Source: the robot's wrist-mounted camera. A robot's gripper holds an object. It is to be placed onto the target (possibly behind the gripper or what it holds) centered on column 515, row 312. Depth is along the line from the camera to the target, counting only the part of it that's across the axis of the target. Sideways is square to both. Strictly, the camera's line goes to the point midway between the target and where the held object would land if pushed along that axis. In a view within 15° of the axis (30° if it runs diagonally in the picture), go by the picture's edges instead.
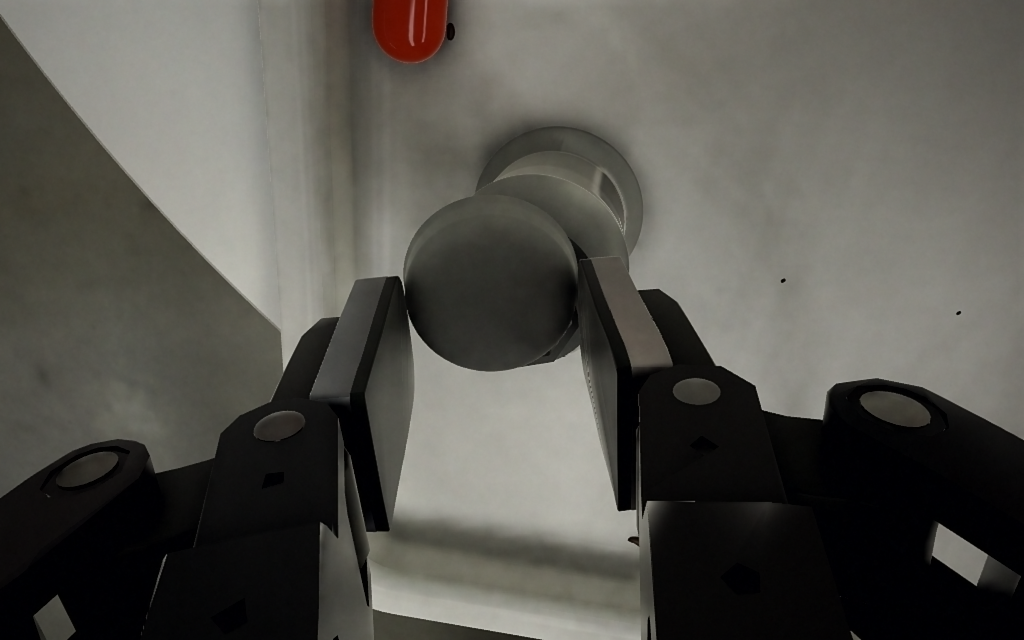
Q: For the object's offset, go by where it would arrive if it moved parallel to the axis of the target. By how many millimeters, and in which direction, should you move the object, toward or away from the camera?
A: 7 mm away from the camera
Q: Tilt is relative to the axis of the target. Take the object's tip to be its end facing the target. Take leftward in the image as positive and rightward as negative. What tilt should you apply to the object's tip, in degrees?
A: -12°
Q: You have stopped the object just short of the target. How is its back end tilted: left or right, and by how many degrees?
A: Right, 12°
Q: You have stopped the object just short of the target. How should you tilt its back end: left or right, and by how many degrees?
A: Left, 12°
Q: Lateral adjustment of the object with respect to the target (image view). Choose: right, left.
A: Right
